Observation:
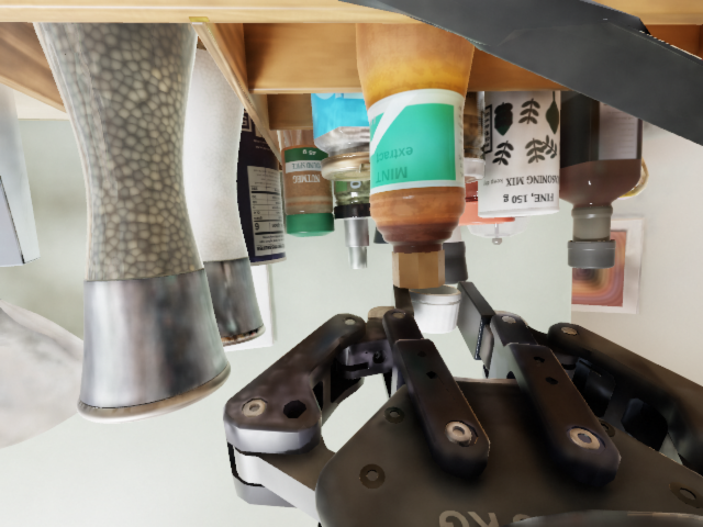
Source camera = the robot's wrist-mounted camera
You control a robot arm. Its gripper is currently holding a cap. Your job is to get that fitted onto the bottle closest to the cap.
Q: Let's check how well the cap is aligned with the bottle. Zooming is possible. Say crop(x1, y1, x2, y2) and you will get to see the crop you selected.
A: crop(360, 230, 490, 360)
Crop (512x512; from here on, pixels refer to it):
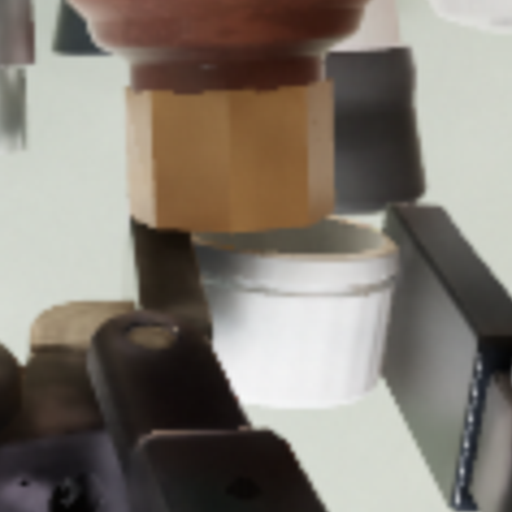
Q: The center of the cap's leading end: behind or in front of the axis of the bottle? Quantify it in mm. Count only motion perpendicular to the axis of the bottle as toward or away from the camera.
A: Hard to tell from this view: probably between 1.0 mm in front and 12.0 mm behind. A closer look or another angle would help.
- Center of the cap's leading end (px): [279, 230]
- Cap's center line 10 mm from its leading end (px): [273, 304]
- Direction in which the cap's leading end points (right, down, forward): [0.04, -0.99, -0.15]
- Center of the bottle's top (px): [230, 213]
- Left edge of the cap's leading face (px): [161, 221]
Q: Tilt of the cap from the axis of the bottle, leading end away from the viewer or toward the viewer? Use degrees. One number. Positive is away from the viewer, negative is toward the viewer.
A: -1
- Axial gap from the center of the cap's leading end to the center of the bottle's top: 3.8 mm
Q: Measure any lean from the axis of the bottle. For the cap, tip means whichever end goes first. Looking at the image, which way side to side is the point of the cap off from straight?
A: Right
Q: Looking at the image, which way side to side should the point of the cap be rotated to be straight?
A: Left
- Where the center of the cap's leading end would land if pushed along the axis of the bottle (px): [278, 201]
